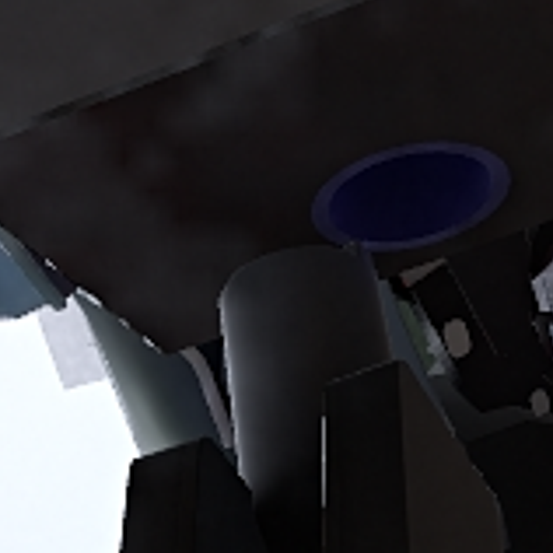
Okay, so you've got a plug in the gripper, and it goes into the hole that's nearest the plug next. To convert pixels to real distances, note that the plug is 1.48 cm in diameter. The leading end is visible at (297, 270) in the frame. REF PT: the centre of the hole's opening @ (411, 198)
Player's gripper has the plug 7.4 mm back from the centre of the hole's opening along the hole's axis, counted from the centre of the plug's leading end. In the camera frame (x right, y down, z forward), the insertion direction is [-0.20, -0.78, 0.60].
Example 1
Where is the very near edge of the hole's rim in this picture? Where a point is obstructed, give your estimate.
(405, 154)

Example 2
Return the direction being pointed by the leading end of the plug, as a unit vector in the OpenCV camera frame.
[-0.18, -0.78, 0.60]

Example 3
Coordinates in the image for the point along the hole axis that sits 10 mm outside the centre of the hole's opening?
(431, 289)

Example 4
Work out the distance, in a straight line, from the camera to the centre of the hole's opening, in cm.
18.0 cm

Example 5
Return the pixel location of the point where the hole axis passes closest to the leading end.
(425, 265)

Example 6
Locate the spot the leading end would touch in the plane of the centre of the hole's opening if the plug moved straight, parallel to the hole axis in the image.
(286, 202)

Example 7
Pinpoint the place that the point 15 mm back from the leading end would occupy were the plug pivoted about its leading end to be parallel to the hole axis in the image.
(323, 422)

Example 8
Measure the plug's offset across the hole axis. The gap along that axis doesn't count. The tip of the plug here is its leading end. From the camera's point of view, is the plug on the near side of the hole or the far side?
The near side.

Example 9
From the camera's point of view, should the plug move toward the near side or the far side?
Toward the far side.

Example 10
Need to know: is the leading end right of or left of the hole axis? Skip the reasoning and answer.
left

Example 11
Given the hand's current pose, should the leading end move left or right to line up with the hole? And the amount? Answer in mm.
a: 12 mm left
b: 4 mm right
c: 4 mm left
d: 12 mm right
d

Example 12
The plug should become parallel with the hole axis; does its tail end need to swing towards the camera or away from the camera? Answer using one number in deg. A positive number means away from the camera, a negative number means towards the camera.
0
